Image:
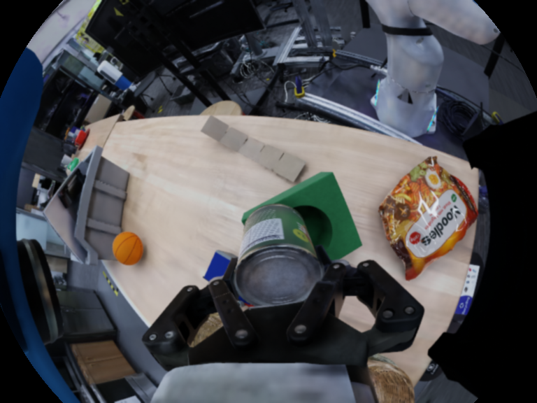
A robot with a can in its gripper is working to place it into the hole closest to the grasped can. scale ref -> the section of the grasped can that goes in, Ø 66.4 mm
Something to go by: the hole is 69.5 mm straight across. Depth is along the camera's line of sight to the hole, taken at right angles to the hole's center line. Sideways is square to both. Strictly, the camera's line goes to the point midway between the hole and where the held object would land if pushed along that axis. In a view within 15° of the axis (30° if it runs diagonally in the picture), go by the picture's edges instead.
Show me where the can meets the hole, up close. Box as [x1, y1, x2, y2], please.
[200, 110, 420, 330]
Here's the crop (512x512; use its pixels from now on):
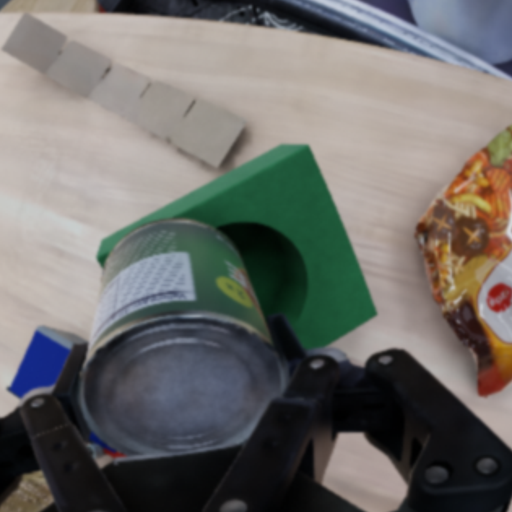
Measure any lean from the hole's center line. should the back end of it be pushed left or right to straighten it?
right
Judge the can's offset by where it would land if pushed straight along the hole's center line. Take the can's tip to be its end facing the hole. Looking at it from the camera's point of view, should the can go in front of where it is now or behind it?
behind
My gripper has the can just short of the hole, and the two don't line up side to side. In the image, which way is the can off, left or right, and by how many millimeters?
Left, 26.2 mm
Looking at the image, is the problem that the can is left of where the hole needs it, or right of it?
It's left of it.
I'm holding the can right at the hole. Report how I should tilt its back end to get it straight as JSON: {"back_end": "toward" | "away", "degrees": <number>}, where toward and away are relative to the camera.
{"back_end": "toward", "degrees": 9.5}
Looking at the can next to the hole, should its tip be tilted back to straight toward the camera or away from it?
Its tip should be tilted back away from the camera.
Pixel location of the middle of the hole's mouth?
(240, 292)
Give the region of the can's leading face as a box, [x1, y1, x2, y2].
[101, 218, 246, 343]
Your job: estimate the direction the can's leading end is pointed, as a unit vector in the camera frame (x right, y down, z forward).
[-0.01, -0.35, 0.94]
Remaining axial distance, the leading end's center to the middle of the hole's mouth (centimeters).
0.80 cm
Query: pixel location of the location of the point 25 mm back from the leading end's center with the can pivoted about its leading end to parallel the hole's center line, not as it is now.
(180, 304)
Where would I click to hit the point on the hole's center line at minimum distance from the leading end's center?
(244, 298)
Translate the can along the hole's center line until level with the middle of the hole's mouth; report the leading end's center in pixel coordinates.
(173, 280)
